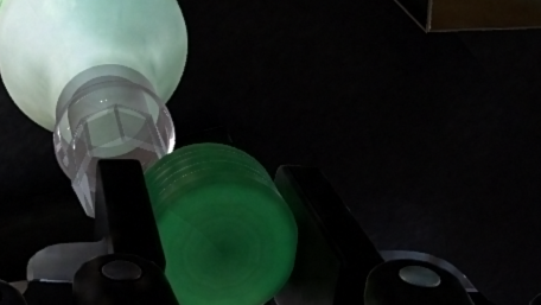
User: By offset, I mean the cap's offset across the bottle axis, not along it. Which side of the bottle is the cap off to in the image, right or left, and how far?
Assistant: Right, 12.0 mm
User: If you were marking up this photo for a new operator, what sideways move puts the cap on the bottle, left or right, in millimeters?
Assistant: Left, 12.0 mm
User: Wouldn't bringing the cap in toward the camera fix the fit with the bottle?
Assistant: No
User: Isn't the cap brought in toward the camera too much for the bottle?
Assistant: Yes
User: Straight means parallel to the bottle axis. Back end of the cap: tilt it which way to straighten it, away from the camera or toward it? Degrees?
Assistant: Away from the camera, 10°
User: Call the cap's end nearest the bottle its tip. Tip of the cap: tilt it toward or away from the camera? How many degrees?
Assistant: Toward, 10°
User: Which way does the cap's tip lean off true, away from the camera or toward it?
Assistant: Away
